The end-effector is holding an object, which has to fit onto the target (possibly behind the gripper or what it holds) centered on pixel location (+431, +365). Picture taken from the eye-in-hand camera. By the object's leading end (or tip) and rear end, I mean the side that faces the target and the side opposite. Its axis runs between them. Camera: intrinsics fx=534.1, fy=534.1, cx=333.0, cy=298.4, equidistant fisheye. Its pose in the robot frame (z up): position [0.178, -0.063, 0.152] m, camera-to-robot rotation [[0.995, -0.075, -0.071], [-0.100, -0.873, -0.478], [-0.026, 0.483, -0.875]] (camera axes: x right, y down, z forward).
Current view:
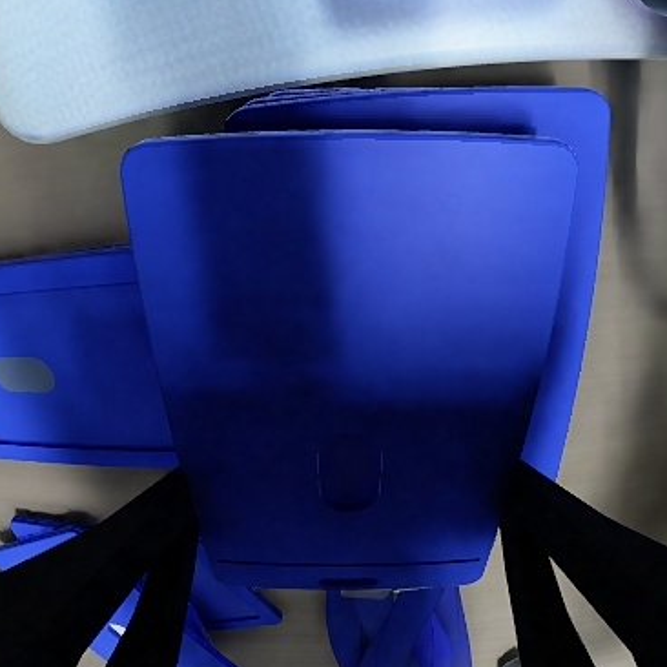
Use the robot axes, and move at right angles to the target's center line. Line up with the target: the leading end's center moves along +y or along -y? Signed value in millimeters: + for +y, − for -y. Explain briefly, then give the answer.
Move right ≈ 17.3 mm, along [1.00, 0.04, 0.00]
Move to the far side ≈ -2.4 mm, along [0.04, -1.00, 0.00]
y: 17.3 × 0.04 + -2.4 × -1.0 = 3.1 mm
Answer: 3.1
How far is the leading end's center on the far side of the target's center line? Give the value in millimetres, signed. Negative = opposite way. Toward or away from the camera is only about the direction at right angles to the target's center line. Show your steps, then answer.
Leading end at (349, 423), target at (431, 365)
Gap along the axis ≈ 12.7 mm
Pushed straight on, it lands at (350, 383)
Its miss has a component of 8.9 px to the far side
Scale that way ≈ 3.8 px/mm
Offset = 8.9 / 3.8 = 2.3 mm
Answer: 2.3
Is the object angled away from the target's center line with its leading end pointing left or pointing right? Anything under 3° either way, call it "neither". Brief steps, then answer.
Leading end at (349, 423)
10 mm back along its center line: (350, 460)
If it were straight, that would be at (349, 461)
The difference has a component of 0.8 px right
At about 5.62 px/mm, that's 0.8 / 5.62 = 0.1 mm
Its rear end leans asin(0.1 / 10) = 1° that way, so its leading end points left
Answer: neither
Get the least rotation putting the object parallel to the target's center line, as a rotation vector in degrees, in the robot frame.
[1, -1, 0]
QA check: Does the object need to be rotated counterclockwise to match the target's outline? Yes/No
Yes
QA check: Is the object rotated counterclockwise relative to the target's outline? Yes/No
No
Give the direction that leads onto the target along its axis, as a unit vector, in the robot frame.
[0.00, 0.00, -1.00]
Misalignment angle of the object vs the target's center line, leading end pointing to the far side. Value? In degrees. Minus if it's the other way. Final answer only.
1
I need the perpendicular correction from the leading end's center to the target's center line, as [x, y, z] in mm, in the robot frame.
[17.1, 3.1, 0.0]
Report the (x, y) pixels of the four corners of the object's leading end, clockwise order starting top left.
(125, 139), (573, 138), (477, 571), (218, 572)
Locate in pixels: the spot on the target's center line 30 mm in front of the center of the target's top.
(452, 472)
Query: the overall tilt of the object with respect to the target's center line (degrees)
1°
